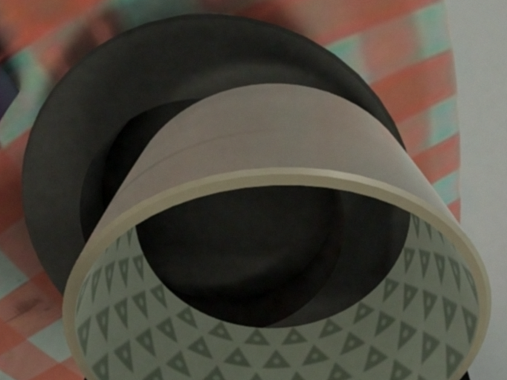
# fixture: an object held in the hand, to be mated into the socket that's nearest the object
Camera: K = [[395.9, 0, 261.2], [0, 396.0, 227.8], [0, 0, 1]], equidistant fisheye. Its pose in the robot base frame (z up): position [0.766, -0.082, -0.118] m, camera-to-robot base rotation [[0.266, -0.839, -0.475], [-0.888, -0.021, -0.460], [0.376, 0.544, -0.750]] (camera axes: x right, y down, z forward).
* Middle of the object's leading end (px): [273, 233]
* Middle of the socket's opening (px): [207, 235]
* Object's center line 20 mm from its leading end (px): [275, 283]
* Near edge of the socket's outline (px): [218, 98]
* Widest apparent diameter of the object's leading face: 293 px
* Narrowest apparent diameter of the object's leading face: 248 px
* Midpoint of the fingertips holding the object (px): [274, 313]
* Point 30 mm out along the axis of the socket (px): [192, 298]
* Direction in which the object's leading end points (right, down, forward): [0.00, -0.56, 0.83]
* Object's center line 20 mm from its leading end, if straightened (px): [275, 278]
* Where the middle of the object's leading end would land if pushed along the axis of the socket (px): [272, 213]

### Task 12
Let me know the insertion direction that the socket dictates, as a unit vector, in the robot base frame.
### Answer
[0.00, -0.40, -0.92]

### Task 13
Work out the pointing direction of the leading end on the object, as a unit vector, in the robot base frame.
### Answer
[0.07, -0.37, -0.93]

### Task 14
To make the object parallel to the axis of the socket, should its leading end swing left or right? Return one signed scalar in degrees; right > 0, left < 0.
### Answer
+1

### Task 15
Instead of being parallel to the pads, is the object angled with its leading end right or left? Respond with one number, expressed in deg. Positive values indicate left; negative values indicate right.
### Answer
0

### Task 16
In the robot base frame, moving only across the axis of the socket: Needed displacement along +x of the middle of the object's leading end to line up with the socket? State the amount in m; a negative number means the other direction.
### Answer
-0.0128

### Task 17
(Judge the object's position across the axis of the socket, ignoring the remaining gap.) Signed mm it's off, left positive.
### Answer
-18.7 mm

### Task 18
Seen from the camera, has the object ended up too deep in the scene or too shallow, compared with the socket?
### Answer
Too shallow

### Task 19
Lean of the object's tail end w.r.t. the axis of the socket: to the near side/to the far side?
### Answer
Far side

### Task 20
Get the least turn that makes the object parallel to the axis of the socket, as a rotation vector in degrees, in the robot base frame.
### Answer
[-2, 4, -2]

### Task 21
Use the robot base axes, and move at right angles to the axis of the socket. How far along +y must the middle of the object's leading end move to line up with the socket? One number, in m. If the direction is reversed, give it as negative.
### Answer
+0.0157
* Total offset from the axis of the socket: 0.0213 m
